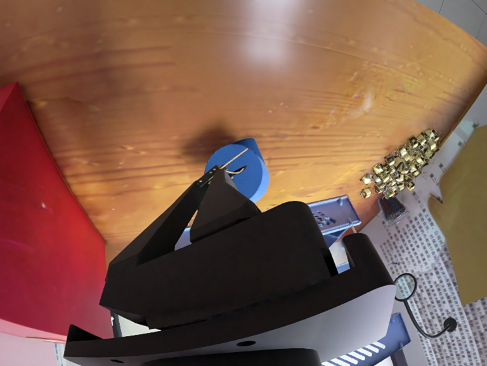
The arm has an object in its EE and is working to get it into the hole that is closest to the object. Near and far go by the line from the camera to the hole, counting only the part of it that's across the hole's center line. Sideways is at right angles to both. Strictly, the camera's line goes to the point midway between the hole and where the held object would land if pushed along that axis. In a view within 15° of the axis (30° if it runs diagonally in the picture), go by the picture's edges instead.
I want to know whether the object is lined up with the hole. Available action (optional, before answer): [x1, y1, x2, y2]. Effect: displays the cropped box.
[180, 130, 280, 230]
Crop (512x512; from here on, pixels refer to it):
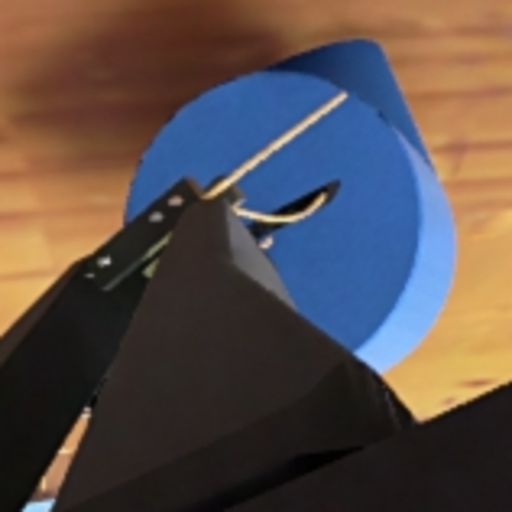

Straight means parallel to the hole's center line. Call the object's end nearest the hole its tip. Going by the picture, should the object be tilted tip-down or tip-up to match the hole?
tip-down

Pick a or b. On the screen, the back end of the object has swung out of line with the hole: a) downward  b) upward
a

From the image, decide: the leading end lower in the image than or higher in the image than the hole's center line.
Lower

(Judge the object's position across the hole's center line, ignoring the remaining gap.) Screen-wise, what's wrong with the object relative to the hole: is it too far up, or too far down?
It's too far down on the screen.

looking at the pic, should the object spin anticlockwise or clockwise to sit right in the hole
clockwise

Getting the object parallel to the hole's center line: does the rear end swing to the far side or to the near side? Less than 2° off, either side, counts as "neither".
Far side

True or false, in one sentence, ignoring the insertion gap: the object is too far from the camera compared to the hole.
False, it is not too far from the camera.
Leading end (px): (264, 244)
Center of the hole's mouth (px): (266, 224)
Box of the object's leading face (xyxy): [206, 194, 325, 292]
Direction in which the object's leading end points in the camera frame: [0.17, -0.09, 0.98]
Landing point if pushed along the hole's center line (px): (308, 262)
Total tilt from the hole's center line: 13°
